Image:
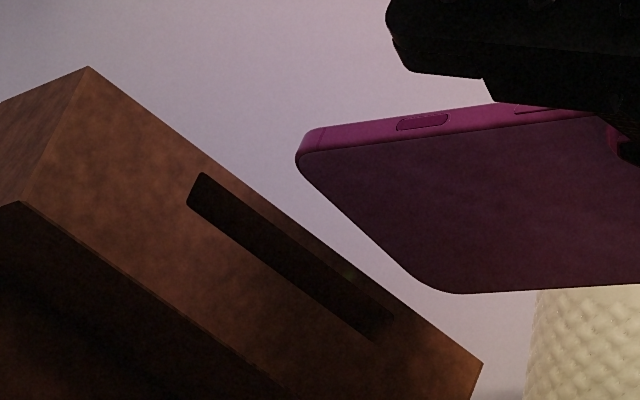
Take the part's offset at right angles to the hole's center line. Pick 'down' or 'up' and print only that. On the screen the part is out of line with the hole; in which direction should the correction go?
down

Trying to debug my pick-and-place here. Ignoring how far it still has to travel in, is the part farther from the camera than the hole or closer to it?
Farther

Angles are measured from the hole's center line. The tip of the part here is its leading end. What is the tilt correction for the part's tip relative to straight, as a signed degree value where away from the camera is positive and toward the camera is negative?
+6°

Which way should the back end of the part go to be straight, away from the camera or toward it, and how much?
Toward the camera, 6 degrees.

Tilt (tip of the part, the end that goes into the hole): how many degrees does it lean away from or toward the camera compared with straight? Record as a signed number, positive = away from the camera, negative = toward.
-6°

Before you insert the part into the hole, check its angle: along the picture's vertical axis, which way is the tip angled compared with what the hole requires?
Up
